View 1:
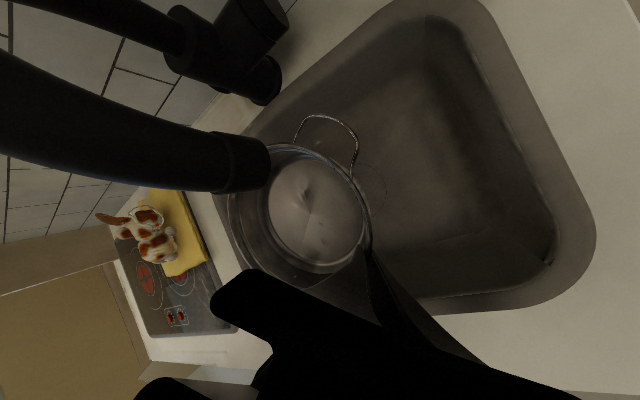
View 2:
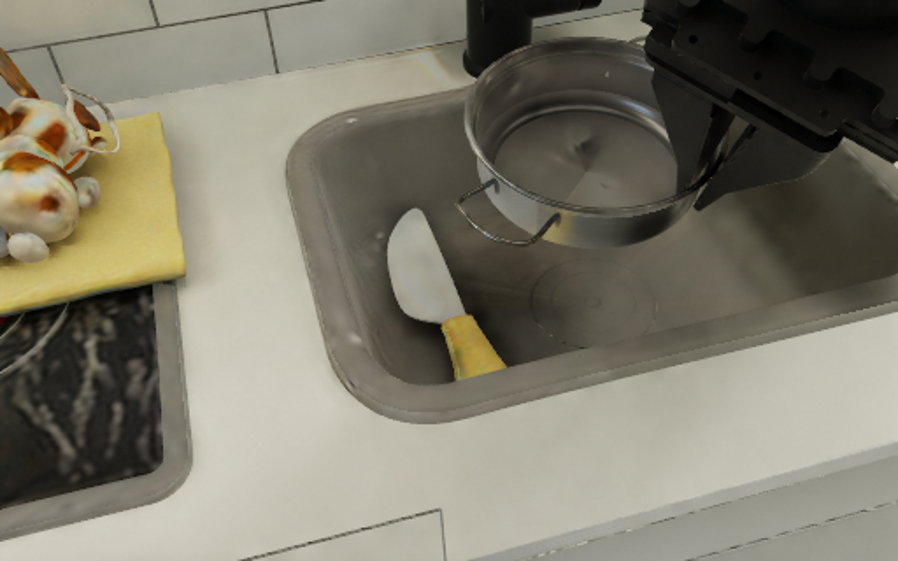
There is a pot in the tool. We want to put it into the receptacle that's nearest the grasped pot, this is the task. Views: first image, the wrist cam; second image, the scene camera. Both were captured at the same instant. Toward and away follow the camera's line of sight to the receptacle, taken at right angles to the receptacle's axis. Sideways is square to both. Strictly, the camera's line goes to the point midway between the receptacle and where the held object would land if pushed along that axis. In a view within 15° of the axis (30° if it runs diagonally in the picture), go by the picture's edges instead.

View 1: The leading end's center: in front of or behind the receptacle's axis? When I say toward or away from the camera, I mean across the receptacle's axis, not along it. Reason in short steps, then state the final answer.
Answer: View 1: leading end at (311, 213), receptacle at (322, 205)
View 2: leading end at (586, 173), receptacle at (597, 184)
Let g be the gap along the axis, d the offset away from view 1's camera, and s the offset downward in view 1
s ≈ 2.3 mm
In view 1 it looks 10.0 mm out along the axis: 0.5 g + 0.87 d - 0.01 s = 10.0
In view 2 it looks 4.0 mm out along the axis: 0.78 g - 0.26 d - 0.57 s = 4.0
Solving: g = 8.9 mm, d = 6.4 mm
Answer: behind

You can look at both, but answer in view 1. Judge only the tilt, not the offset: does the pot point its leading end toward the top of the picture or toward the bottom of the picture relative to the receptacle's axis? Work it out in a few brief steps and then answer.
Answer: Leading end at (311, 213)
30 mm back along its center line: (287, 229)
If it were straight, that would be at (285, 225)
The difference has a component of 5.4 px toward the bottom of the picture
At about 1.69 px/mm, that's 5.4 / 1.69 = 3.2 mm
Its back end leans asin(3.2 / 30) = 6° that way, so its leading end points toward the top of the picture
Answer: up

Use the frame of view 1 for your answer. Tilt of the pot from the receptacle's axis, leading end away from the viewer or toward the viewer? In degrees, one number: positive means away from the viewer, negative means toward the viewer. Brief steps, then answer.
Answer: Leading end at (311, 213)
30 mm back along its center line: (287, 229)
If it were straight, that would be at (285, 225)
The difference has a component of 0.5 px toward the viewer
At about 1.29 px/mm, that's 0.5 / 1.29 = 0.4 mm
Its back end leans asin(0.4 / 30) = 1° that way, so its leading end points away from the viewer
Answer: 1
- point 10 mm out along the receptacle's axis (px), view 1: (316, 208)
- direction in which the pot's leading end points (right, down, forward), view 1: [0.42, -0.25, 0.87]
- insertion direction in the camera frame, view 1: [0.48, -0.16, 0.86]
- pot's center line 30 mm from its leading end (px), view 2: (595, 115)
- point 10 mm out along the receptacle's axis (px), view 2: (599, 165)
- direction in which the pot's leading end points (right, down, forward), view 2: [0.00, 0.63, 0.78]
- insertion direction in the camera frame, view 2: [0.04, 0.70, 0.71]
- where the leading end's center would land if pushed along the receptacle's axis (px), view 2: (584, 191)
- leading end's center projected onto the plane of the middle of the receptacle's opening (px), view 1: (317, 211)

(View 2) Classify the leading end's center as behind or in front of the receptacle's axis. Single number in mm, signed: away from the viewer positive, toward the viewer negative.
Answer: -4.7

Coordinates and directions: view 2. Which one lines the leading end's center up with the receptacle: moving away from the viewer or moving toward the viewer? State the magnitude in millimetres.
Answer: away, 4.7 mm
